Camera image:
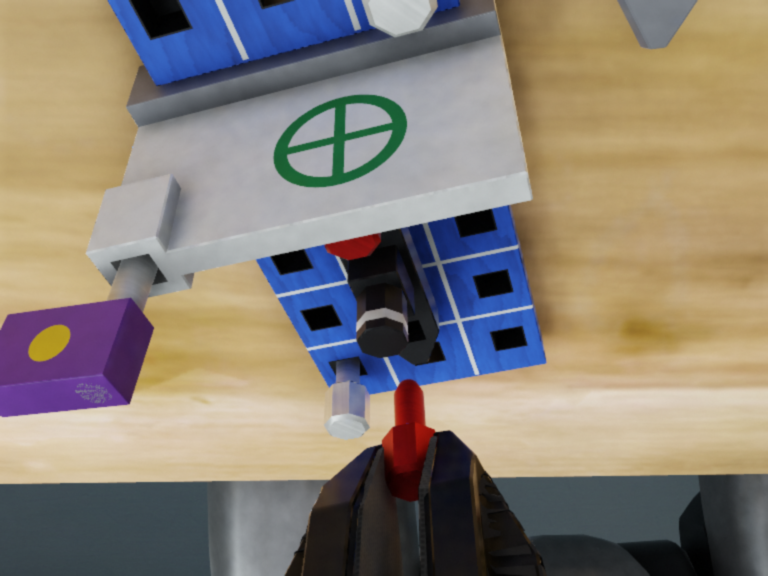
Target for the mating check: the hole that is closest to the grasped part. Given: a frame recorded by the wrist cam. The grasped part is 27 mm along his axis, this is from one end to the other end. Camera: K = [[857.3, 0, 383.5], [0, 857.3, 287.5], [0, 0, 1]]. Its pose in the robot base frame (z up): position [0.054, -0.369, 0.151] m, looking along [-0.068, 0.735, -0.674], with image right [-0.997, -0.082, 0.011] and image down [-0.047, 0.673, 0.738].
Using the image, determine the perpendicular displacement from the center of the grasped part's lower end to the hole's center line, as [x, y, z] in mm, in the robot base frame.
[-1.2, 7.9, 0.0]
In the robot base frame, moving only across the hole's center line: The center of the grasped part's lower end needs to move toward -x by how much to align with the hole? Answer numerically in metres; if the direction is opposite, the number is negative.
0.0012
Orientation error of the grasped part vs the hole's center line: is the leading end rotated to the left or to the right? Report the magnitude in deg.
0 degrees
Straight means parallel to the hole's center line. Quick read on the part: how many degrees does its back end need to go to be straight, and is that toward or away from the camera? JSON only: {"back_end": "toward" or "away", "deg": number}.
{"back_end": "away", "deg": 9}
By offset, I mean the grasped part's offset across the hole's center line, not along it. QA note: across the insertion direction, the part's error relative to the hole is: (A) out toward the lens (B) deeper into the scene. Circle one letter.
A
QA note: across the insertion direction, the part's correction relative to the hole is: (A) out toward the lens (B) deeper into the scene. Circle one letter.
B
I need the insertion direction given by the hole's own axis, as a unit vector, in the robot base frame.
[0.00, 0.00, -1.00]
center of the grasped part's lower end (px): (408, 385)
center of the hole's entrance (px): (407, 332)
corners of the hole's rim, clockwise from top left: (387, 325), (418, 319), (426, 339), (396, 345)
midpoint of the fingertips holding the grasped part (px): (411, 446)
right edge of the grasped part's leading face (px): (420, 384)
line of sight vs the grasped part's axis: 46 degrees
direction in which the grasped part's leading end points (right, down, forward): [-0.01, -0.63, 0.78]
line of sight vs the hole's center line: 51 degrees
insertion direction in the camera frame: [-0.01, -0.74, 0.67]
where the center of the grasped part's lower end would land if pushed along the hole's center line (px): (405, 310)
